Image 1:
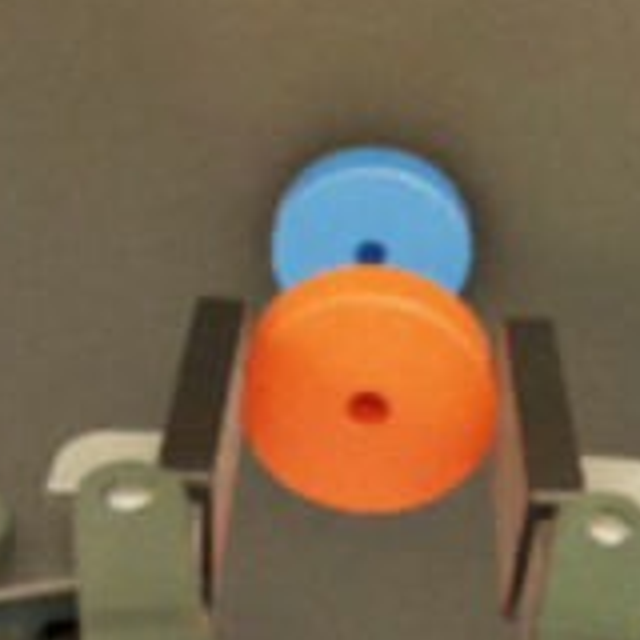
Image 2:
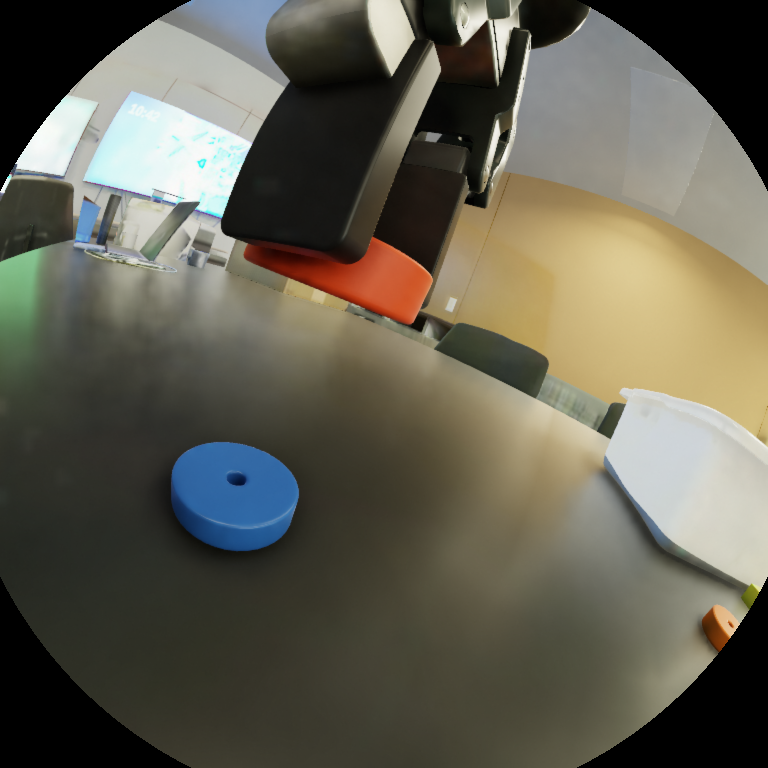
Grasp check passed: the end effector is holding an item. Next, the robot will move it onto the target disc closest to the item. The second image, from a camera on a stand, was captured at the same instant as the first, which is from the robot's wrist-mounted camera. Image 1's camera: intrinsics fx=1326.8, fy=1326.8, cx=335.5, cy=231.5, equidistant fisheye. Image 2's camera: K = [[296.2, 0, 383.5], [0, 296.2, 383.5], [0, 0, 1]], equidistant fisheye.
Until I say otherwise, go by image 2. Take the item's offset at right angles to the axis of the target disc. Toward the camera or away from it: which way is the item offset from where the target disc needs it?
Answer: Toward

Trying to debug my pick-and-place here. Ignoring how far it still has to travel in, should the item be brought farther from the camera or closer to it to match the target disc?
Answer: Farther

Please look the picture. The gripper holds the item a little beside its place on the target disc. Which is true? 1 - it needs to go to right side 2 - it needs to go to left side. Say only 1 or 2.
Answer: 2

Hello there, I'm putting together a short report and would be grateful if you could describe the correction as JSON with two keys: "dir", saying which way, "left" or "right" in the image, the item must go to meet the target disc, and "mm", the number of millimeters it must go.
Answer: {"dir": "left", "mm": 8}
